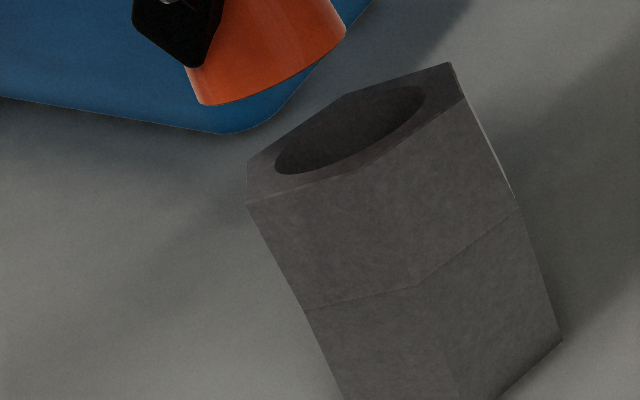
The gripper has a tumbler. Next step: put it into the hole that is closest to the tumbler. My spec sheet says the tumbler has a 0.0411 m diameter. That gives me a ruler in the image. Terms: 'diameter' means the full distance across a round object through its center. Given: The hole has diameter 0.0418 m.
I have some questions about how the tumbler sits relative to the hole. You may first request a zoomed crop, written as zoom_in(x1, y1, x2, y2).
zoom_in(140, 0, 530, 390)
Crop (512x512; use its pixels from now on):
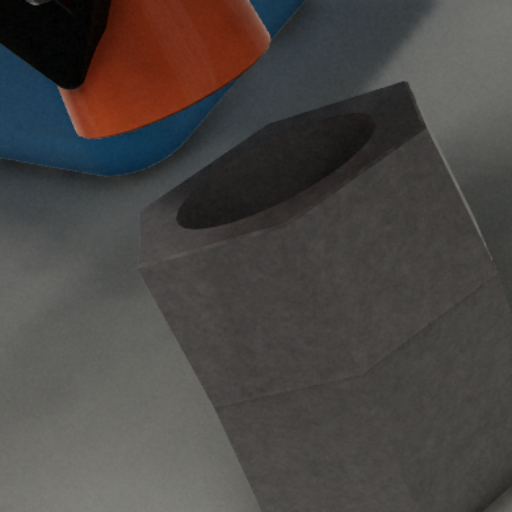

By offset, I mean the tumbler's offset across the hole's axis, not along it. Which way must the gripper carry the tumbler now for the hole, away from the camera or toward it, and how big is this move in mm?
Toward the camera, 12 mm.

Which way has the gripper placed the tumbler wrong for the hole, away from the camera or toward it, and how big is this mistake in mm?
Away from the camera, 12 mm.

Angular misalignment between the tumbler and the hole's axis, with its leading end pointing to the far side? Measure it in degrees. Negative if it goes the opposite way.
1

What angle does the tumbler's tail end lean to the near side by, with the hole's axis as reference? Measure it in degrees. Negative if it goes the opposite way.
1

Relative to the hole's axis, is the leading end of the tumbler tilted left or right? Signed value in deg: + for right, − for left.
-1

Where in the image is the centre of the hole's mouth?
(275, 169)

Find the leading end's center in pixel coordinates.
(173, 84)

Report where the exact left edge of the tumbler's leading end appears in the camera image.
(77, 133)

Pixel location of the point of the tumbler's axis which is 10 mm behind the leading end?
(150, 38)

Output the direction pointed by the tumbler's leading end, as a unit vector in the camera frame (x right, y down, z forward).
[0.43, 0.84, 0.32]

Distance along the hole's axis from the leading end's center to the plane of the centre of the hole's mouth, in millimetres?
21 mm

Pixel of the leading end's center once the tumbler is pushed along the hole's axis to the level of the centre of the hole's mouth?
(223, 178)

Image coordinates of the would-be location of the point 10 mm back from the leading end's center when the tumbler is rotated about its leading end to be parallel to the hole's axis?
(149, 38)
